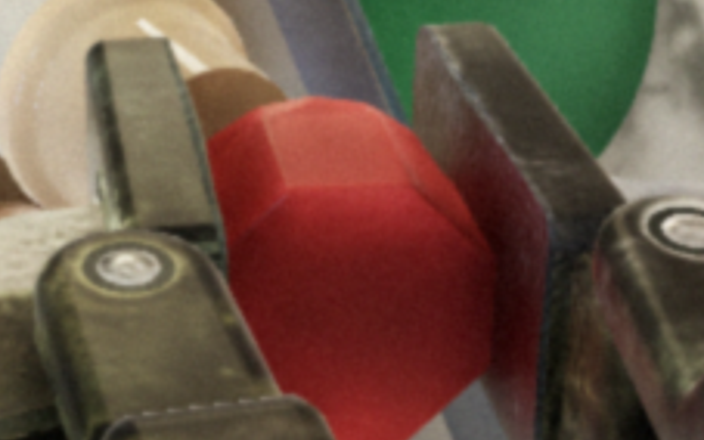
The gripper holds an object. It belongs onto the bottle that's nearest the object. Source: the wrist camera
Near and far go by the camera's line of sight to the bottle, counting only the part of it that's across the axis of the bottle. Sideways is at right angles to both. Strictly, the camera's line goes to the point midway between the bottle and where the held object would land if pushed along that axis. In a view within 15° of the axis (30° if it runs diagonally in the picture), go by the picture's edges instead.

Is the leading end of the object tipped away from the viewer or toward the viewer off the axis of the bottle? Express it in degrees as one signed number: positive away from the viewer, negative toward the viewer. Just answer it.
10
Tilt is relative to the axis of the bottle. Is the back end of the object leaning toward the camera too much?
Yes
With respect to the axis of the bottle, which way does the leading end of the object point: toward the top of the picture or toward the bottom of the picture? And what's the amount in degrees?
Up, 18°
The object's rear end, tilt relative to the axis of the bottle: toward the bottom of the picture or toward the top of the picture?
Down
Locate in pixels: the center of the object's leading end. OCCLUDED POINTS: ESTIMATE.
(308, 227)
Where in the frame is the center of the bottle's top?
(218, 162)
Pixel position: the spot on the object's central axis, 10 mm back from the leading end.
(332, 290)
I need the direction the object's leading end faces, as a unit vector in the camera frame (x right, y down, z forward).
[-0.11, -0.32, 0.94]
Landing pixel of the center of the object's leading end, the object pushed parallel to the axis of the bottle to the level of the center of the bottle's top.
(218, 168)
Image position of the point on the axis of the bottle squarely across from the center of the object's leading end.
(308, 221)
